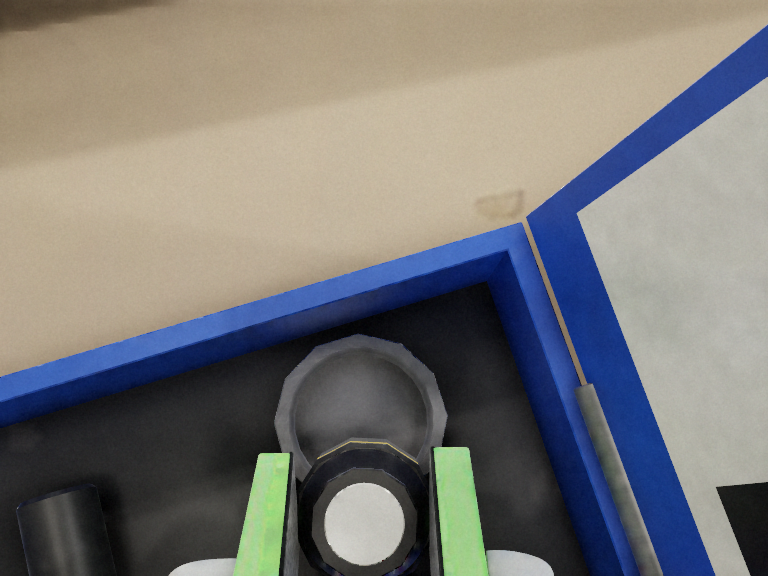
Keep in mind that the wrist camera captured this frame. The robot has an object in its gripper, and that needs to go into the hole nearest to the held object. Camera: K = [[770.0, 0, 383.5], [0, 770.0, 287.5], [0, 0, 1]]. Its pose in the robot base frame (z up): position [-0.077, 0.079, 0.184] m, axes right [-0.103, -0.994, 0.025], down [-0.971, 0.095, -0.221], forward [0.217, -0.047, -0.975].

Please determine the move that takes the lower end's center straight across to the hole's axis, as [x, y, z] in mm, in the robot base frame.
[18.1, -0.7, 0.0]
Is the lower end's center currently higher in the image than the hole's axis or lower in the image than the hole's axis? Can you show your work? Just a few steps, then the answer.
Lower end at (365, 503), hole at (361, 419)
Gap along the axis ≈ 2.2 mm
Pushed straight in, it lands at (365, 502)
Its miss has a component of 83.1 px down in the image
Scale that way ≈ 4.59 px/mm
Offset = 83.1 / 4.59 = 18.1 mm
So: lower
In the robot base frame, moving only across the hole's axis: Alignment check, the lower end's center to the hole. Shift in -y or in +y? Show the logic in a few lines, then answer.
Move right ≈ -1.2 mm, along [-0.10, -0.99, 0.00]
Move down in the image ≈ -18.1 mm, along [-0.99, 0.10, 0.00]
y: -1.2 × -0.99 + -18.1 × 0.1 = -0.6 mm
So: -y
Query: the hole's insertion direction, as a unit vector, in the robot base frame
[0.00, 0.00, -1.00]
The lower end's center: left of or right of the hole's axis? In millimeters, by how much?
right, 1.2 mm
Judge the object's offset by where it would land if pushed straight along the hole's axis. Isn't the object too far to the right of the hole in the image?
Yes
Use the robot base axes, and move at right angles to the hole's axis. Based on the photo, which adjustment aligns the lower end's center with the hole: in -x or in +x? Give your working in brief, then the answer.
Move right ≈ -1.2 mm, along [-0.10, -0.99, 0.00]
Move down in the image ≈ -18.1 mm, along [-0.99, 0.10, 0.00]
x: -1.2 × -0.1 + -18.1 × -0.99 = 18.0 mm
So: +x
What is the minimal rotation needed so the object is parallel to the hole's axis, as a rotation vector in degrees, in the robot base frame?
[1, 6, 0]
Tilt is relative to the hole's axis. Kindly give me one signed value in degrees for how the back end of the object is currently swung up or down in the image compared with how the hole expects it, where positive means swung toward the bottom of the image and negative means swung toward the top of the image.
+6°
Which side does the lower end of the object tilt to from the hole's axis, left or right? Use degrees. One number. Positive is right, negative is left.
1
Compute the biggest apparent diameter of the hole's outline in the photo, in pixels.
142 px
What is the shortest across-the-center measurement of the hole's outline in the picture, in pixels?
138 px
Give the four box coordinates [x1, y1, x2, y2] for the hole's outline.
[291, 350, 430, 491]
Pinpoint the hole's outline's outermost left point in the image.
(290, 419)
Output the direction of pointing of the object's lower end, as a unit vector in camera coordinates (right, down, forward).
[-0.01, 0.12, 0.99]
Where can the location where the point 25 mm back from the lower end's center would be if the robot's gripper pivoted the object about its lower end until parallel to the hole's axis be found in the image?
(366, 510)
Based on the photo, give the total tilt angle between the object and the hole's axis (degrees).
6 degrees
